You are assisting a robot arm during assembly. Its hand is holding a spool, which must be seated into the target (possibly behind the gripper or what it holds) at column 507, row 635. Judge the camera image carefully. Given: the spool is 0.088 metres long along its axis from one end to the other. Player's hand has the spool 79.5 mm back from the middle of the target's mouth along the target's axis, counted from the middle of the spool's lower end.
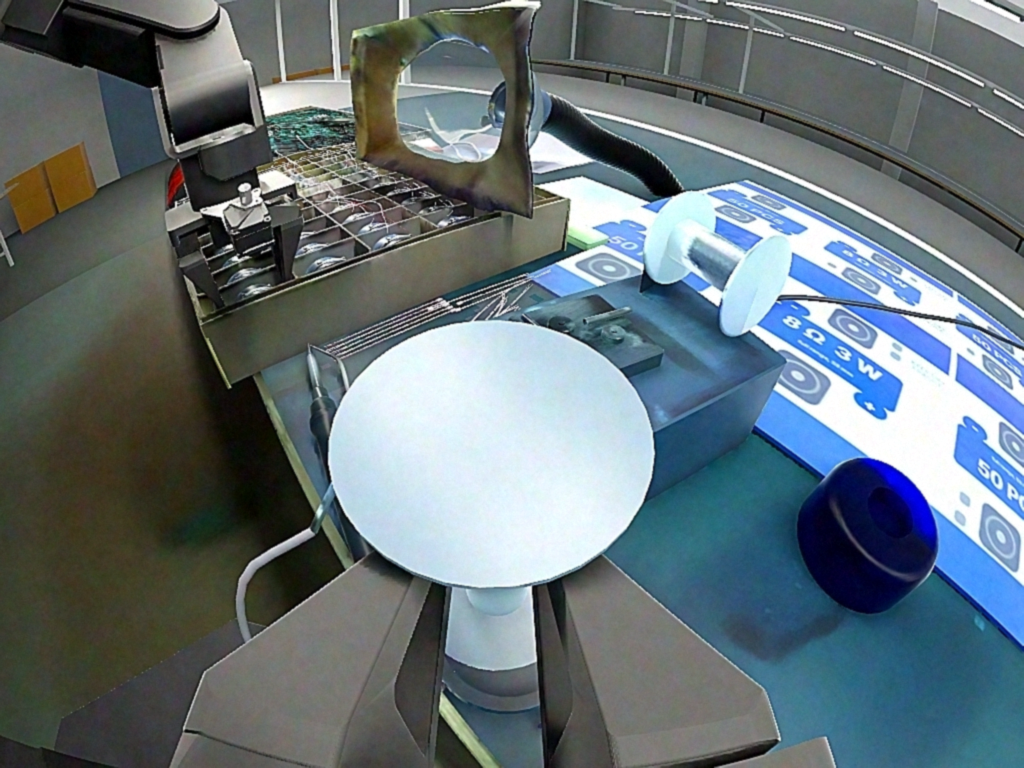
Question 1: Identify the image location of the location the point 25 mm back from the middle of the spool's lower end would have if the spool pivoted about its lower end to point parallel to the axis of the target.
(497, 556)

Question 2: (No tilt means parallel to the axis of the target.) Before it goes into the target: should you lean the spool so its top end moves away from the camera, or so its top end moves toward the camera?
away

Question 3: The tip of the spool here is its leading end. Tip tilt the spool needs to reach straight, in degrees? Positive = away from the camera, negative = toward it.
-4.6°

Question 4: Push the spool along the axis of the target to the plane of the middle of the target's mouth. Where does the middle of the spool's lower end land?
(496, 647)

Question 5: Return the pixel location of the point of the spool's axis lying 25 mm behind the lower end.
(496, 562)

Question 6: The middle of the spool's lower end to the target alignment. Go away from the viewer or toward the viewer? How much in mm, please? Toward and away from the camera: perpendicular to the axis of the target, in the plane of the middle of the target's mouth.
away, 6.6 mm

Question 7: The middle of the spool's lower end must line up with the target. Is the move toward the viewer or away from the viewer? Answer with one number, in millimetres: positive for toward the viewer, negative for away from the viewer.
-6.6

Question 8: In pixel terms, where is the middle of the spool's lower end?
(496, 588)

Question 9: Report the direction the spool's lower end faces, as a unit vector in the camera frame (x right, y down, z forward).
[-0.02, 0.68, 0.73]
